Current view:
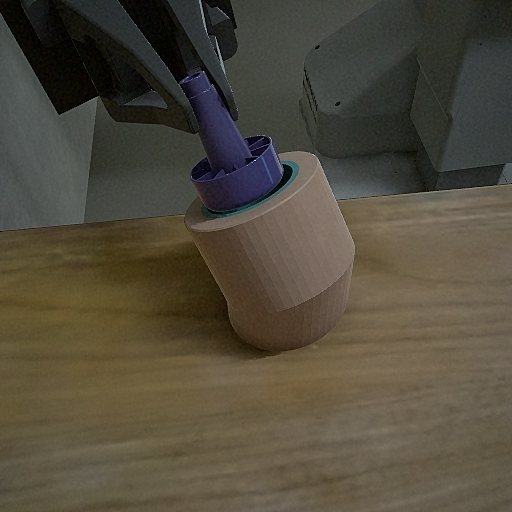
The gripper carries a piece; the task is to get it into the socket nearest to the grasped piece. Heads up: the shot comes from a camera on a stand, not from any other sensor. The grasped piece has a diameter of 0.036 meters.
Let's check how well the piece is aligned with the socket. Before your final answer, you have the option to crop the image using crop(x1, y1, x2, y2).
crop(130, 0, 370, 240)
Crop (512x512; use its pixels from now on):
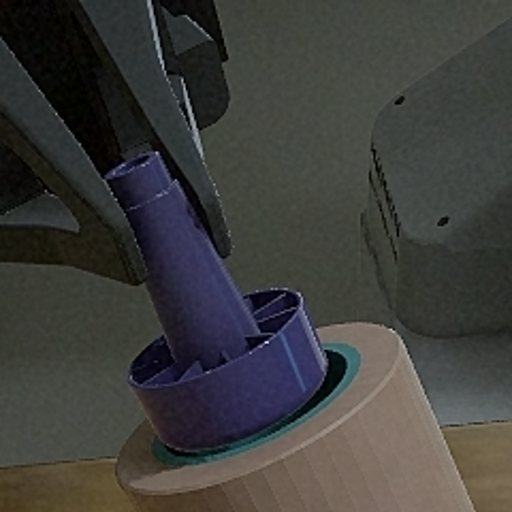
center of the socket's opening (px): (254,401)
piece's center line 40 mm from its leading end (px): (155,216)
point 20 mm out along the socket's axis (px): (210,310)
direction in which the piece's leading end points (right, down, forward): [0.40, 0.80, 0.44]
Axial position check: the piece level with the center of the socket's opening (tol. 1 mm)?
yes
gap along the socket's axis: 1 mm
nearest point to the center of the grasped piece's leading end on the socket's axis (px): (253,399)
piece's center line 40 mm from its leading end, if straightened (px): (153,216)
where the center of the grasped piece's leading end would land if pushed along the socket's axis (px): (248,409)
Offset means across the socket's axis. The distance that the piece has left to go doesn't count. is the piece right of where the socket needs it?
no
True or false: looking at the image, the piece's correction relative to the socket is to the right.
True
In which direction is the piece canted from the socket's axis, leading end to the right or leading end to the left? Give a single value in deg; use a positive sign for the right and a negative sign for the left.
-1
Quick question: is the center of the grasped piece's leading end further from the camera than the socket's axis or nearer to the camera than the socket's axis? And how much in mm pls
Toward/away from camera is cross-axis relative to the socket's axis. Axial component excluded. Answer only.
nearer, 2 mm
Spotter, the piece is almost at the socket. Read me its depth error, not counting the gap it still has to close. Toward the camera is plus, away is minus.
+2 mm
